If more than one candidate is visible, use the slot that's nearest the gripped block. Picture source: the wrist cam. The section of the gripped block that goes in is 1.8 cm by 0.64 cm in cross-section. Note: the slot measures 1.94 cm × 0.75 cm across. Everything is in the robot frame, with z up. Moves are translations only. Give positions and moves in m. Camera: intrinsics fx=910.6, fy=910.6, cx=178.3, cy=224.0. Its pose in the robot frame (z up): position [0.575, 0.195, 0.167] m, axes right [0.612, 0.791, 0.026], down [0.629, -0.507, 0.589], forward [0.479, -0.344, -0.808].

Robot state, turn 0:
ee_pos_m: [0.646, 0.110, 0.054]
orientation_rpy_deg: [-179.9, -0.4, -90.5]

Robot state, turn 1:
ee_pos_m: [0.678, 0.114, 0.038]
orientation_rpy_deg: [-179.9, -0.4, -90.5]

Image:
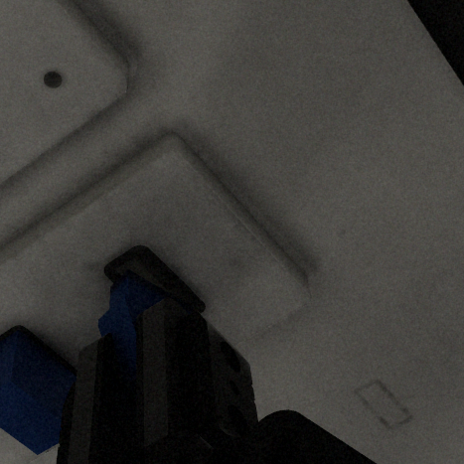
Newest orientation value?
[-179.9, -0.4, -90.5]
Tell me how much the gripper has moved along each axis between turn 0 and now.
[0.032, 0.004, -0.016]
